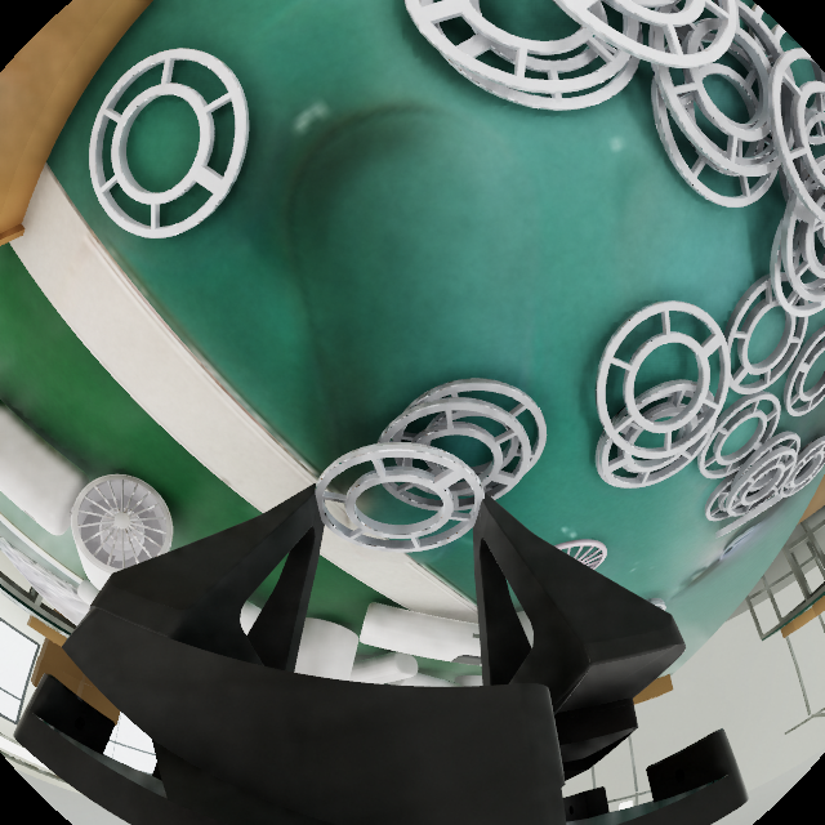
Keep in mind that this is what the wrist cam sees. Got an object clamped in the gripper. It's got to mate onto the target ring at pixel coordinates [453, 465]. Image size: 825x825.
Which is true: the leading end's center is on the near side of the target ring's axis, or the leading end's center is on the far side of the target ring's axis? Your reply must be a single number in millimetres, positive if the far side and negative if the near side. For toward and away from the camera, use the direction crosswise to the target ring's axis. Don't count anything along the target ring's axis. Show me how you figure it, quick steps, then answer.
Leading end at [399, 499], target ring at [453, 465]
Gap along the axis ≈ 12.1 mm
Pushed straight on, it lands at [400, 471]
Its miss has a component of 3.9 px to the far side
Scale that way ≈ 2.01 px/mm
Offset = 3.9 / 2.01 = 1.9 mm
Answer: 1.9
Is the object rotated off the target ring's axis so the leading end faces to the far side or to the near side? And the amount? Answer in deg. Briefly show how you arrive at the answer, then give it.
Leading end at [399, 499]
10 mm back along its center line: [399, 526]
If it were straight, that would be at [398, 526]
The difference has a component of 0.1 px to the near side
At about 1.85 px/mm, that's 0.1 / 1.85 = 0.1 mm
Its back end leans asin(0.1 / 10) = 1° that way, so its leading end points to the far side
Answer: 1° to the far side
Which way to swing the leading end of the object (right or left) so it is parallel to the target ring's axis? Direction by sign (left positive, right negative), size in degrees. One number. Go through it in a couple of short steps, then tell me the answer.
Leading end at [399, 499]
10 mm back along its center line: [399, 526]
If it were straight, that would be at [398, 526]
The difference has a component of 0.8 px right
At about 3.37 px/mm, that's 0.8 / 3.37 = 0.2 mm
Its back end leans asin(0.2 / 10) = 1° that way, so its leading end points left
Answer: -1
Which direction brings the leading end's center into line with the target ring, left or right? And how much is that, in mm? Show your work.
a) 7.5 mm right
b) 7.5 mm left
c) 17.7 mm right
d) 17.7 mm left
Leading end at [399, 499], target ring at [453, 465]
Gap along the axis ≈ 12.1 mm
Pushed straight on, it lands at [400, 471]
Its miss has a component of 53.0 px left
Scale that way ≈ 3.0 px/mm
Offset = 53.0 / 3.0 = 17.7 mm
Answer: c
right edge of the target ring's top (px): [530, 461]
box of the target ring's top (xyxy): [373, 403, 531, 512]
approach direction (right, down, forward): [0.01, -0.63, 0.78]
